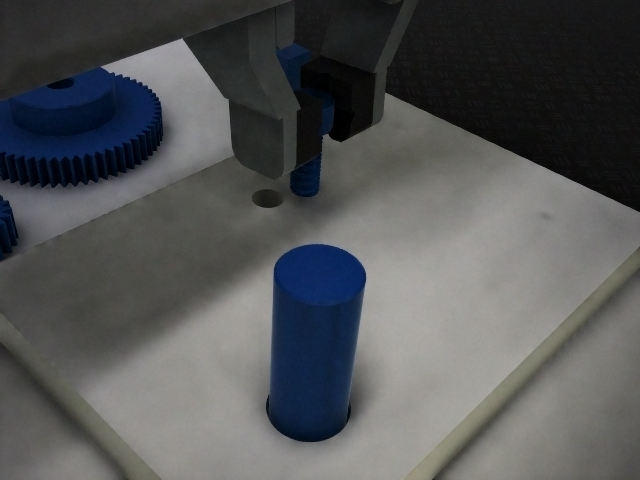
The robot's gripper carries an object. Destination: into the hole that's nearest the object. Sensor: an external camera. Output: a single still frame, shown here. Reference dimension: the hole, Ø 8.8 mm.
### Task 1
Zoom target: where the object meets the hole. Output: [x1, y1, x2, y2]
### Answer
[210, 110, 400, 300]
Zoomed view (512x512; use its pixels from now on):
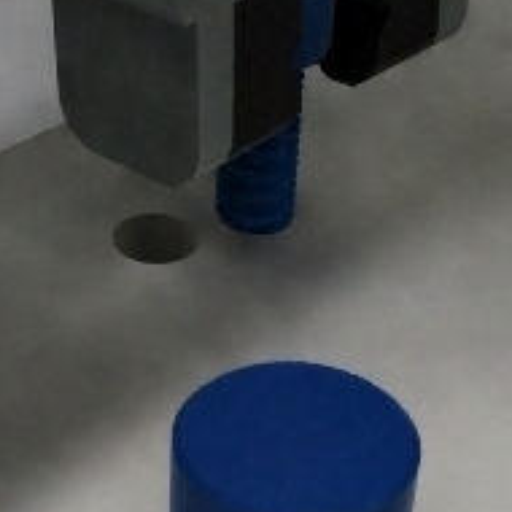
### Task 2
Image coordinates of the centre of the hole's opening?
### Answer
x=156, y=237
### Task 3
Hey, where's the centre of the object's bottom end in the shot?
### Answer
x=254, y=213
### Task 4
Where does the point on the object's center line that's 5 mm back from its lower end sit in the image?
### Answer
x=256, y=172
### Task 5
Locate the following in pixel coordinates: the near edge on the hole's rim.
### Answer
x=154, y=262
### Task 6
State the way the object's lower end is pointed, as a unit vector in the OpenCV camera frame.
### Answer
[-0.06, 0.79, 0.61]
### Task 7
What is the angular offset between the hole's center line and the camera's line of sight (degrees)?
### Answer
55°
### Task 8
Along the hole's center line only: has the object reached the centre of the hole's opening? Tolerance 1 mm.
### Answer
No
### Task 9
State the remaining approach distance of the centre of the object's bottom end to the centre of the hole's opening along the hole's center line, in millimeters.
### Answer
3 mm
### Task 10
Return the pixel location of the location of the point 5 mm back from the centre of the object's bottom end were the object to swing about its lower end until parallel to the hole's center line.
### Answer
x=256, y=172
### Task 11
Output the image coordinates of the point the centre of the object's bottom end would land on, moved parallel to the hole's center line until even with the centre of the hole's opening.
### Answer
x=252, y=236
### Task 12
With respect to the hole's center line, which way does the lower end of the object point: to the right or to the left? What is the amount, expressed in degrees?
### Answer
0°
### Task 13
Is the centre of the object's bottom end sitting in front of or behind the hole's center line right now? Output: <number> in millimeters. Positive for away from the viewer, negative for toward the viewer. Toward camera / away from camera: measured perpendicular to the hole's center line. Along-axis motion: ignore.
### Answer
1
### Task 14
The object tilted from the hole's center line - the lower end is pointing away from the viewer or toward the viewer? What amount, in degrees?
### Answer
Toward, 1°
